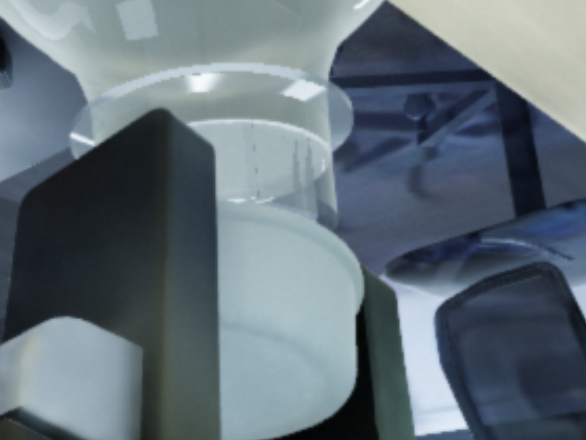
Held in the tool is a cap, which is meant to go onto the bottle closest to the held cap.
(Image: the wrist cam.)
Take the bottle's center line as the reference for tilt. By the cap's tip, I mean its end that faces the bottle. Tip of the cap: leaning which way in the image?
Right
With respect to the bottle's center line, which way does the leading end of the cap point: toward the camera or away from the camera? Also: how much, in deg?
Away, 19°
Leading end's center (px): [221, 285]
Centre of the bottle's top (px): [217, 235]
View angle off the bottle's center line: 72°
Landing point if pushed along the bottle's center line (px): [218, 238]
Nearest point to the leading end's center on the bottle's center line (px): [221, 283]
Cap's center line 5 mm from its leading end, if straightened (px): [225, 331]
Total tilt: 19°
